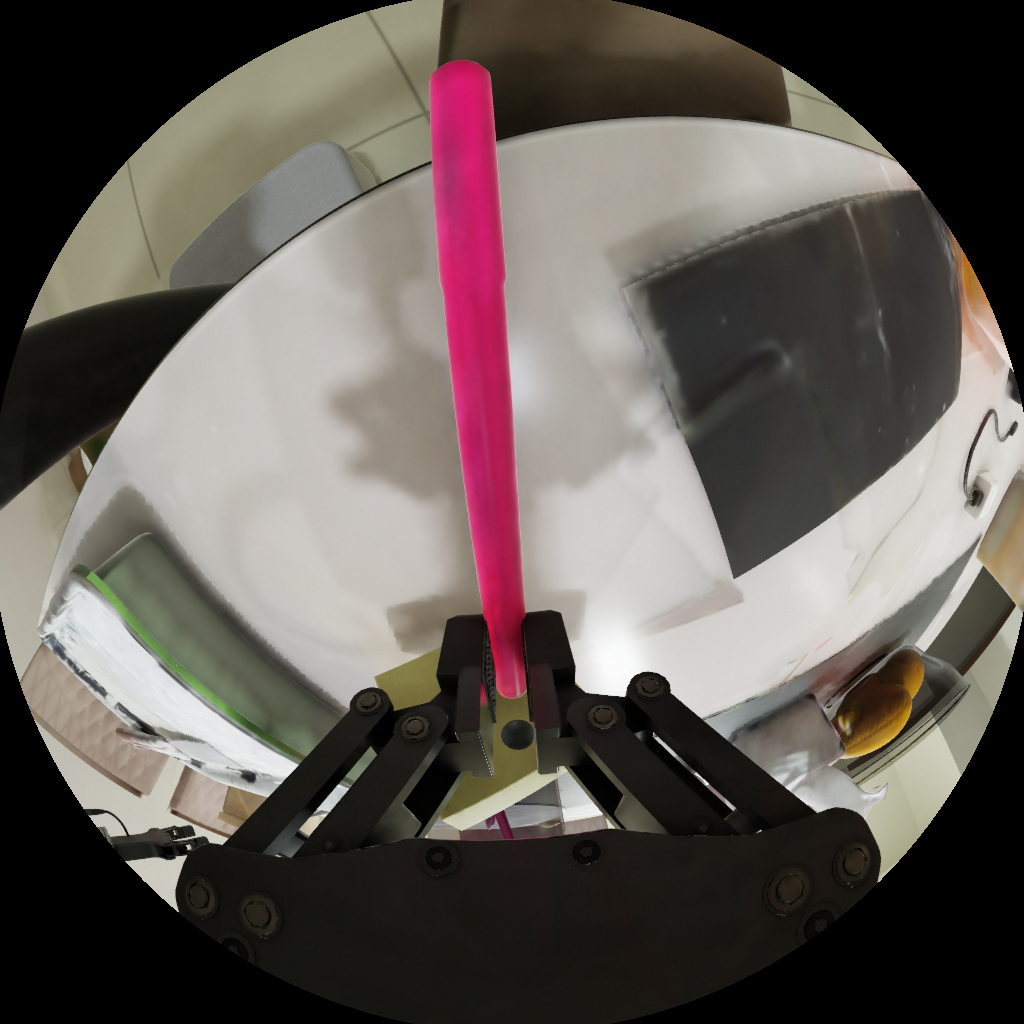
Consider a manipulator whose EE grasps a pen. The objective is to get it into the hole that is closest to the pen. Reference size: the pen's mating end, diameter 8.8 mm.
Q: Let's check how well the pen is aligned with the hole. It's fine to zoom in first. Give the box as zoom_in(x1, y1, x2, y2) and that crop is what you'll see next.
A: zoom_in(440, 590, 600, 750)
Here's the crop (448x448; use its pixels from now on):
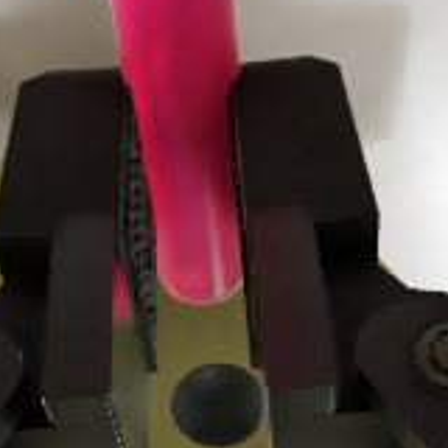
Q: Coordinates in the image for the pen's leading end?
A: (204, 276)
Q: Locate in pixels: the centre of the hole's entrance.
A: (219, 404)
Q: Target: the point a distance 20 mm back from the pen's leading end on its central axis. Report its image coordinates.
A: (188, 144)
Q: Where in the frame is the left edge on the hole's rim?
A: (174, 409)
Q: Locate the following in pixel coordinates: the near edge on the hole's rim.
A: (224, 444)
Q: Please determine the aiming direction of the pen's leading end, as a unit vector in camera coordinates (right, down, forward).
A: [0.06, 0.88, 0.48]
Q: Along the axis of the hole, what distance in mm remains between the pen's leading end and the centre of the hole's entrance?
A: 25.3 mm
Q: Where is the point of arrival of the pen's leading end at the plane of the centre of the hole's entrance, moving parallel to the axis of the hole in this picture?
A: (217, 374)
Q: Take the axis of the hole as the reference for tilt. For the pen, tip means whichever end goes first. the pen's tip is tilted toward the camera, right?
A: yes
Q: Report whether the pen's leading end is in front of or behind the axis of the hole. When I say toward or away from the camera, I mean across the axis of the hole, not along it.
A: behind
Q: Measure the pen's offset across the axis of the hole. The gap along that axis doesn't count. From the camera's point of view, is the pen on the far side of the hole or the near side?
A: The far side
